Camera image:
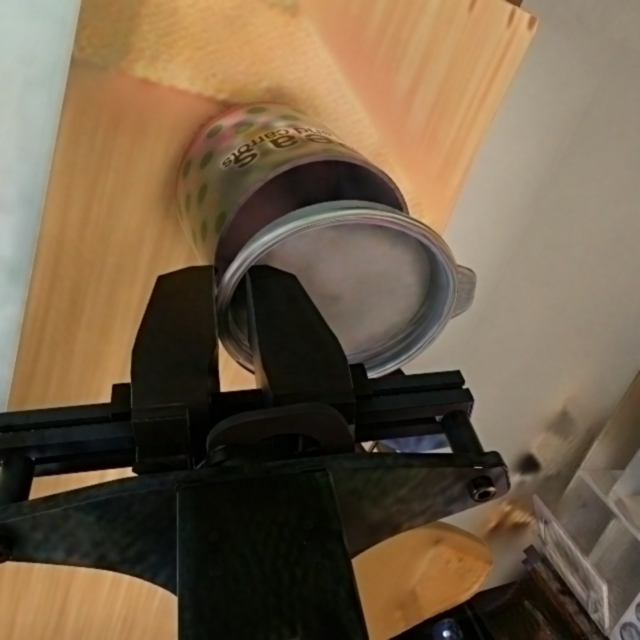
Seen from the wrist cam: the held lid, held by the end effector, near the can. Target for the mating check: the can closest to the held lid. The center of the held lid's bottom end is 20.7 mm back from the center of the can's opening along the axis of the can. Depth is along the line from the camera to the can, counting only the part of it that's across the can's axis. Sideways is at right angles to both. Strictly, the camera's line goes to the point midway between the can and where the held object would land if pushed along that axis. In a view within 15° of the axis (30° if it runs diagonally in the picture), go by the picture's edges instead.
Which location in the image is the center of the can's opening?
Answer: (317,257)
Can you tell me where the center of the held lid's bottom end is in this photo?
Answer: (333,288)
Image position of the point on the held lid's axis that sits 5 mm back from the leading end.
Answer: (336,301)
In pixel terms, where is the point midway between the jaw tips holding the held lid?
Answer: (231,304)
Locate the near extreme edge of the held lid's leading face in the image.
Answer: (274,219)
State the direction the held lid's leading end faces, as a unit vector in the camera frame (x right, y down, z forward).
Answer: [-0.16, -0.72, 0.68]
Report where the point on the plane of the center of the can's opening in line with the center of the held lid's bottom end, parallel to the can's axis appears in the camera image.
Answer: (306,254)
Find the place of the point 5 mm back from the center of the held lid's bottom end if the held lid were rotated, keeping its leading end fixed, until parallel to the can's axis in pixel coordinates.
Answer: (340,297)
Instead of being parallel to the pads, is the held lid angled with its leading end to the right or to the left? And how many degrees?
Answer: 0°
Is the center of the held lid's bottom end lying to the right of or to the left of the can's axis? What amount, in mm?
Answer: Left, 1.9 mm
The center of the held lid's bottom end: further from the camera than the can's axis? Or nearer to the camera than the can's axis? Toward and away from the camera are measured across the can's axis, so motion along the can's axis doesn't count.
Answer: Nearer
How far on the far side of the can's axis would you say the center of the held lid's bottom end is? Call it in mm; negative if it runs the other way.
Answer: -3.3
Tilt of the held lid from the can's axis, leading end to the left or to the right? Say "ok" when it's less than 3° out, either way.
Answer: Right
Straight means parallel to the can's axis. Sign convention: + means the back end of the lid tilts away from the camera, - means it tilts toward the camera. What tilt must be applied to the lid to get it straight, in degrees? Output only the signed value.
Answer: -4
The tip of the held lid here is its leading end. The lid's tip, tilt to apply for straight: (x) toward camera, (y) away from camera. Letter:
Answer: y
